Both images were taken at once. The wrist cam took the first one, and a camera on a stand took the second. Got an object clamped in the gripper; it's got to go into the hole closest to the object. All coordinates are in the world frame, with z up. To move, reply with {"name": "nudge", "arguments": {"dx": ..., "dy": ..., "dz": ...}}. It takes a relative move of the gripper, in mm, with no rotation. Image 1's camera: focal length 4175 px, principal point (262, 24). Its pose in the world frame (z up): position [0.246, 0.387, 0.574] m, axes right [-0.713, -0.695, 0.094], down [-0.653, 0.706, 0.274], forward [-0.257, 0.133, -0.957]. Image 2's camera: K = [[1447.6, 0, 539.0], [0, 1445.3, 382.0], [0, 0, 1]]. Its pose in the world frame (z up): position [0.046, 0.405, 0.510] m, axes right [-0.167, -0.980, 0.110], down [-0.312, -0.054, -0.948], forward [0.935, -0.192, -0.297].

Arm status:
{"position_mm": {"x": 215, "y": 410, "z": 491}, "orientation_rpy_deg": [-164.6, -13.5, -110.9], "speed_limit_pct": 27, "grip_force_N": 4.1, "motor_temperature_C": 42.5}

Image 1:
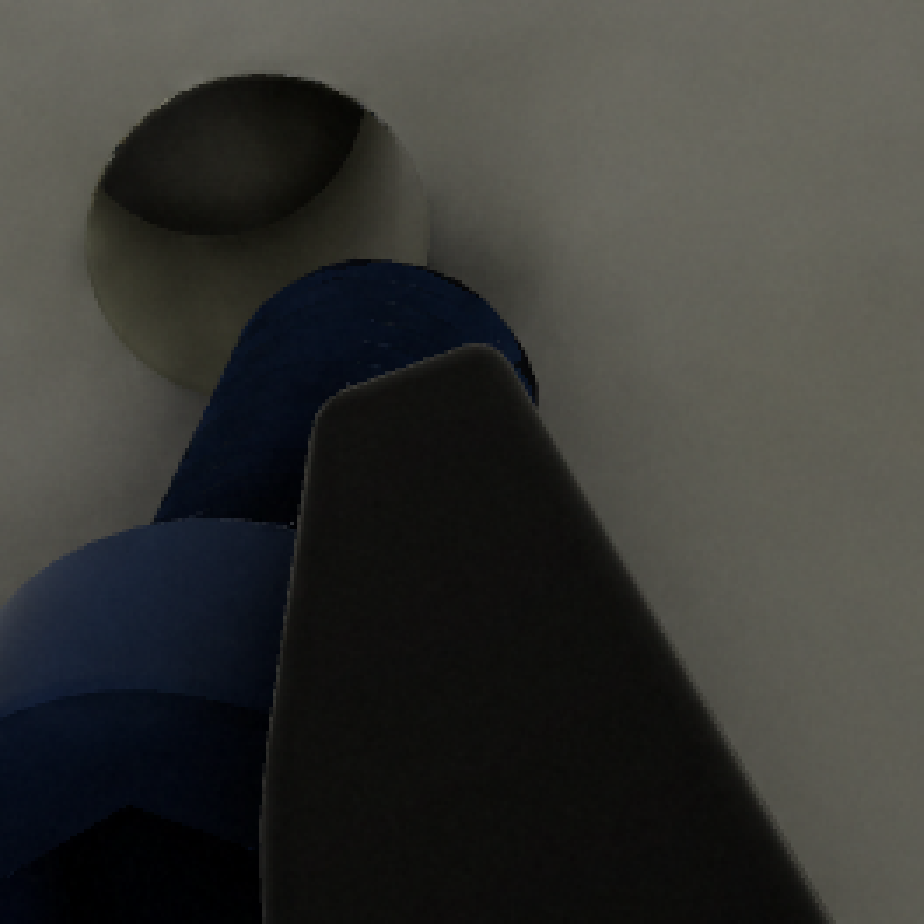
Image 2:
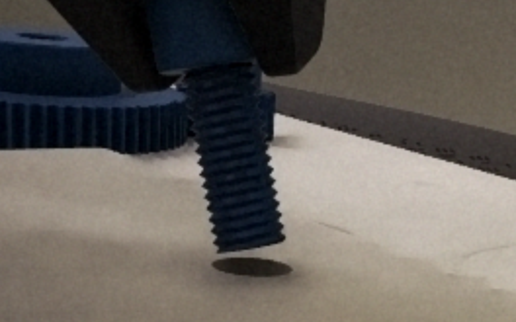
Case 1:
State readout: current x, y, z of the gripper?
{"x": 215, "y": 410, "z": 491}
